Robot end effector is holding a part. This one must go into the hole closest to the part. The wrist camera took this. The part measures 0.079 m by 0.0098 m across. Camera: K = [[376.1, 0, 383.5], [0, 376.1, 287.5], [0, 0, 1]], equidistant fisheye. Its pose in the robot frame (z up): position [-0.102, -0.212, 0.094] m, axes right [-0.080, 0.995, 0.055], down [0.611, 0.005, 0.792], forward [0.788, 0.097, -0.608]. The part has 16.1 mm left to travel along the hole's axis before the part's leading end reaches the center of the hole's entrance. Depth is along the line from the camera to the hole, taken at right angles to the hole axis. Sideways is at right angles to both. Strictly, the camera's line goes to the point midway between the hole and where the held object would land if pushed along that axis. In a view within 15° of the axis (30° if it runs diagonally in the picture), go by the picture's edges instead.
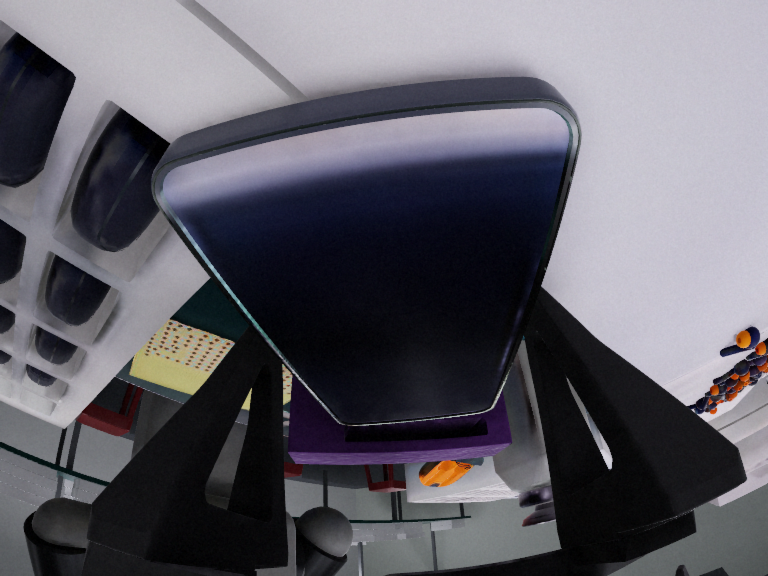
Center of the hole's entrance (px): [418, 430]
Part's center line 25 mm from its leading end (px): [412, 397]
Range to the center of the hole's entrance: 21.1 cm
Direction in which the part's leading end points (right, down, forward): [0.14, 0.57, 0.81]
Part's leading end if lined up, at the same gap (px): [423, 421]
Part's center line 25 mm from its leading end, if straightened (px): [424, 395]
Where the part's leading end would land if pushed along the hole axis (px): [411, 422]
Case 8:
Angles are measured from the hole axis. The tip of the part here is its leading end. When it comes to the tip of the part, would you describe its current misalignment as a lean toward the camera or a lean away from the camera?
Away
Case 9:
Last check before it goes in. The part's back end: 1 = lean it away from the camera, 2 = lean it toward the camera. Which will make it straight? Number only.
1
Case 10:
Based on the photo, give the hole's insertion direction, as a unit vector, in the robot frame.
[1.00, 0.00, 0.00]
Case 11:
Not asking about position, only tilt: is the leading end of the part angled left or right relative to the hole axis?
Right
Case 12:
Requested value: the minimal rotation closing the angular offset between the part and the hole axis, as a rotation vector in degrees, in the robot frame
[0, -2, -13]
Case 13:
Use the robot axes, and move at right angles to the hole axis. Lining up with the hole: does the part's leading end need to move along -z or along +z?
+z
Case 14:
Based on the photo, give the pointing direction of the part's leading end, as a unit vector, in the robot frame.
[0.97, 0.22, -0.03]
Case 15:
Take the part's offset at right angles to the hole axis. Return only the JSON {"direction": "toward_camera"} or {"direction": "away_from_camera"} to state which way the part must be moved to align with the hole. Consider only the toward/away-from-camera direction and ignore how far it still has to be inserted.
{"direction": "toward_camera"}
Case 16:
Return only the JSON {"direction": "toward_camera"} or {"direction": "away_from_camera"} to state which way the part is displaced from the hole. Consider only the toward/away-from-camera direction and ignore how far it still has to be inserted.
{"direction": "away_from_camera"}
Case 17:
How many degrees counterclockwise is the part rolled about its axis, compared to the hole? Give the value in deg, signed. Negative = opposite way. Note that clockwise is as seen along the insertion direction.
-0.2
